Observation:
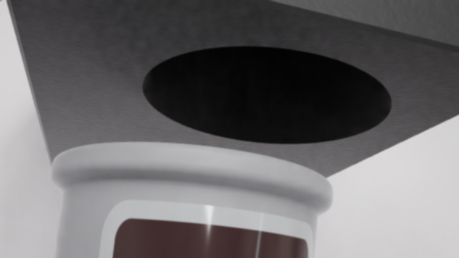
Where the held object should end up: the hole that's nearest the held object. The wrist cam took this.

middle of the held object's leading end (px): (195, 175)
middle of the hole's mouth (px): (264, 105)
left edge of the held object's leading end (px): (59, 162)
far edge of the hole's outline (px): (255, 142)
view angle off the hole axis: 68°
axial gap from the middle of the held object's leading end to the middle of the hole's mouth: 16.2 mm
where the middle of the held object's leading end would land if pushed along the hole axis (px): (206, 85)
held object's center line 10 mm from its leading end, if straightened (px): (187, 237)
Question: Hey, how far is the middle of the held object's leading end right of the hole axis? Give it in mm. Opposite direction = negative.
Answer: -10.7
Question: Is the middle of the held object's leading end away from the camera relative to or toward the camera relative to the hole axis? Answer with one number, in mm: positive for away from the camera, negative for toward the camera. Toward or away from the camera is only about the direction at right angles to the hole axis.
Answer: -6.5
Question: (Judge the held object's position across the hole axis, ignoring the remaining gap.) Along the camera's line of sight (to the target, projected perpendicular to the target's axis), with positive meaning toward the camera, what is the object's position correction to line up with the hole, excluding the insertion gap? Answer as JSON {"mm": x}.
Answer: {"mm": -6.5}
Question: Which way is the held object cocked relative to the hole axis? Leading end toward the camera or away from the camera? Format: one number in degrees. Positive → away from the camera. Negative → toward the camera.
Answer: -3
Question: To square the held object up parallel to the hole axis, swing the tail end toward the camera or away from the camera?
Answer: toward
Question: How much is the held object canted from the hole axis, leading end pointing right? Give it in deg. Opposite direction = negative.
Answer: -1
